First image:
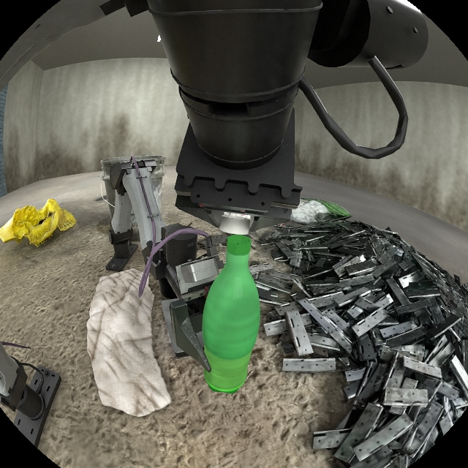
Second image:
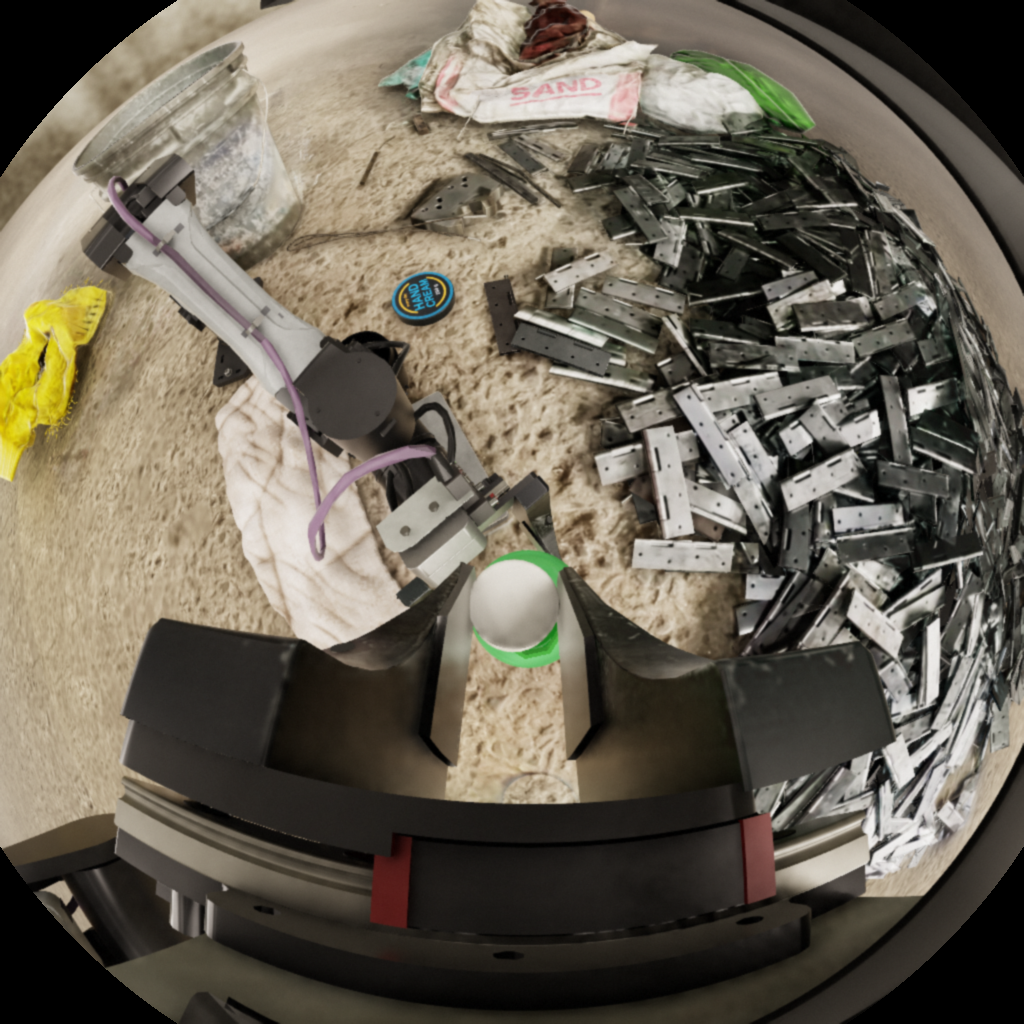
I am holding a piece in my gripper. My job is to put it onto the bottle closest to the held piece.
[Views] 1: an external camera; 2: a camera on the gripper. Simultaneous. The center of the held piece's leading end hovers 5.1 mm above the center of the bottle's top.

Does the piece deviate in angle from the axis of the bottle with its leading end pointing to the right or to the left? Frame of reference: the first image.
Left
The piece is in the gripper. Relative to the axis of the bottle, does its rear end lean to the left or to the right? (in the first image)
Right
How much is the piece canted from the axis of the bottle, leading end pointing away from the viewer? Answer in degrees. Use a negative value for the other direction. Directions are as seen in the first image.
-13
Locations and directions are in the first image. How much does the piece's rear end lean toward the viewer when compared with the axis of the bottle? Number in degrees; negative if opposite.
-13
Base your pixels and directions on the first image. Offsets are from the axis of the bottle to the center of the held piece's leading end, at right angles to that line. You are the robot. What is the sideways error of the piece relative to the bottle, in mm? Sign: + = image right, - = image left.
-6 mm
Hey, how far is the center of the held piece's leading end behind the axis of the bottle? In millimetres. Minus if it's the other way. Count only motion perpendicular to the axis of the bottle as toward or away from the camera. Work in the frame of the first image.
7
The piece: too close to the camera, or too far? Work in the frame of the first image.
Too far
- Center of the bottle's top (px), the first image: (239, 239)
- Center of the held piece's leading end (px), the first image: (233, 231)
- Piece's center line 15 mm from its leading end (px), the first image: (235, 217)
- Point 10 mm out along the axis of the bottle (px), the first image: (240, 230)
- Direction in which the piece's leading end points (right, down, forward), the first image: [-0.14, 0.98, 0.17]
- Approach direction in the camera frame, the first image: [-0.07, 0.92, 0.39]
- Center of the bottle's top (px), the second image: (531, 626)
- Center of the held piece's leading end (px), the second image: (513, 610)
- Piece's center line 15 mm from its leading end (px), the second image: (514, 603)
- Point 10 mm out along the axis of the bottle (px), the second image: (531, 629)
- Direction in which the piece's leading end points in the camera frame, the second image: [-0.02, 0.39, 0.92]
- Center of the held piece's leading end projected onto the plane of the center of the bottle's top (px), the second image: (513, 609)
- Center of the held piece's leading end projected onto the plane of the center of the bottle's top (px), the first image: (233, 236)
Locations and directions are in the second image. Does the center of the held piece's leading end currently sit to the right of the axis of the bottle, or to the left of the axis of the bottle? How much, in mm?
Left, 7 mm
